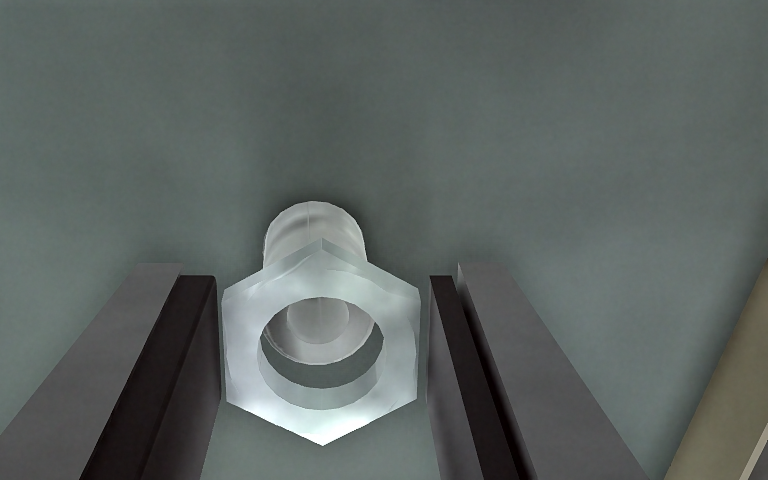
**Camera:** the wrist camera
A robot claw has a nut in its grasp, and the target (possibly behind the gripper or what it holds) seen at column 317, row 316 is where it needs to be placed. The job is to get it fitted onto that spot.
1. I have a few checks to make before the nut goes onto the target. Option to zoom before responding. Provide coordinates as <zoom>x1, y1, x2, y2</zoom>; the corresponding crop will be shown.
<zoom>170, 140, 510, 480</zoom>
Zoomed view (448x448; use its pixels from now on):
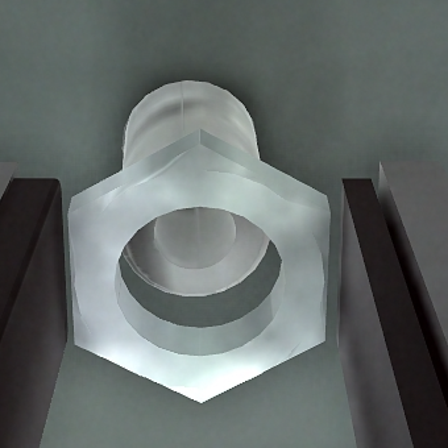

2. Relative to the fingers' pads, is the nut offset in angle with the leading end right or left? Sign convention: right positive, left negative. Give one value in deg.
-1

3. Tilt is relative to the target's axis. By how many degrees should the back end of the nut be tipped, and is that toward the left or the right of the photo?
2°, toward the right.

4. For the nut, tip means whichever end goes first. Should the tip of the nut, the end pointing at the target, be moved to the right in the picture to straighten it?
No

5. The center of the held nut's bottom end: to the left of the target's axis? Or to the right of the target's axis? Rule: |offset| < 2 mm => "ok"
ok

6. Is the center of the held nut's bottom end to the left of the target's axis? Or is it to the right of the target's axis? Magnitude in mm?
0.3 mm right

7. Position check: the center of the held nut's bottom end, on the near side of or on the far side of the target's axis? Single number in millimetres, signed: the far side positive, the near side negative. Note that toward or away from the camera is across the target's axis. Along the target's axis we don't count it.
1.0

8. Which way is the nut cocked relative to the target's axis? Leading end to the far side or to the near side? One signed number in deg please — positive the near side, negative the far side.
1

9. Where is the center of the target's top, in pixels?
(194, 232)

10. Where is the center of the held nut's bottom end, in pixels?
(200, 257)

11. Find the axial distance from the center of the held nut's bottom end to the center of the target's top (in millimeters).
1.9

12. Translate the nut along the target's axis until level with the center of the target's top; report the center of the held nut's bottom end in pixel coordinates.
(199, 245)

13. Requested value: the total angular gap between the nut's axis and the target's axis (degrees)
2
